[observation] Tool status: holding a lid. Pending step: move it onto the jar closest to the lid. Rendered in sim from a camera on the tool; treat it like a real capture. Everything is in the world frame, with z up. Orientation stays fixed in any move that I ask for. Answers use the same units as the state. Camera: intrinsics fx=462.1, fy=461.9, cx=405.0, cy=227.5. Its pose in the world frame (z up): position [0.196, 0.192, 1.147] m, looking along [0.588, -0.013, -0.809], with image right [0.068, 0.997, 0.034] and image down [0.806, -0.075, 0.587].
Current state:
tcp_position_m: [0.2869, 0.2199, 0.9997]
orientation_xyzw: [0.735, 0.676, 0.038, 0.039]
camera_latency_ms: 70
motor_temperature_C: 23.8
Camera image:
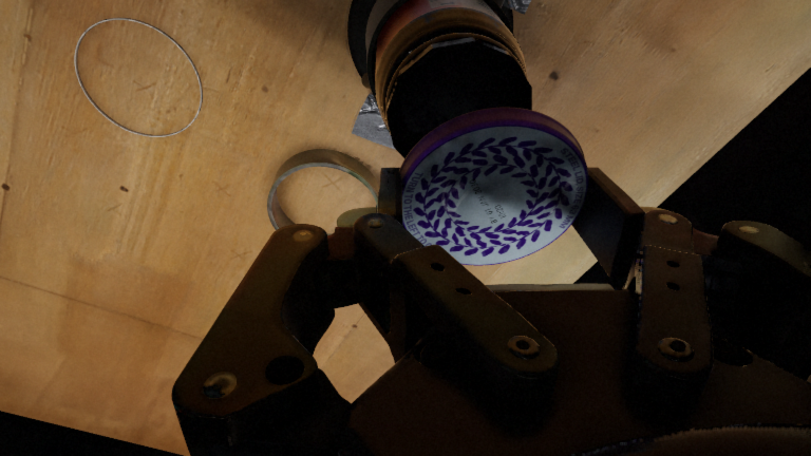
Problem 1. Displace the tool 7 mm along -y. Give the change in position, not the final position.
[0.0000, -0.0070, 0.0000]
